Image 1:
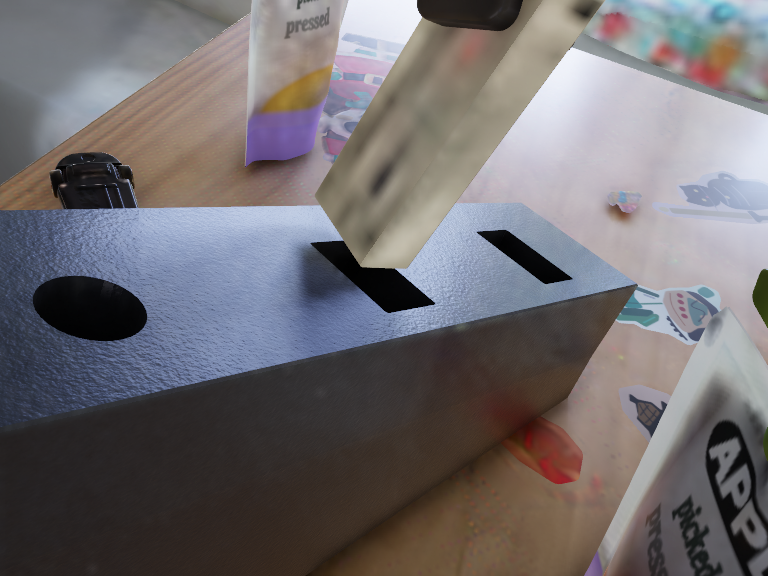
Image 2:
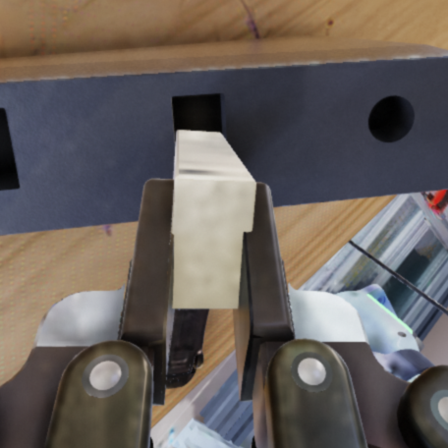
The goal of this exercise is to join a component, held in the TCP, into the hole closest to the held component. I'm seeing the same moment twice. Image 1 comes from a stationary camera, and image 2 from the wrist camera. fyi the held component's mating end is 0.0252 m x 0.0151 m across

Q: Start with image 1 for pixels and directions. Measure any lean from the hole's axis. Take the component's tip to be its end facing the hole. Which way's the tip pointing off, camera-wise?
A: Away from the camera.
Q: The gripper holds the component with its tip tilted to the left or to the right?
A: The tip is tilted to the left.
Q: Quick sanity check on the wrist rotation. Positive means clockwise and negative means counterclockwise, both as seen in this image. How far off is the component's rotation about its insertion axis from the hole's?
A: 8°
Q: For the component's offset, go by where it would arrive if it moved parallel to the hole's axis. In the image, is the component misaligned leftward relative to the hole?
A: Yes
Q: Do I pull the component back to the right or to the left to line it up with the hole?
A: right
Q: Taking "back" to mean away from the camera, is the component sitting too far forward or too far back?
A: too far back
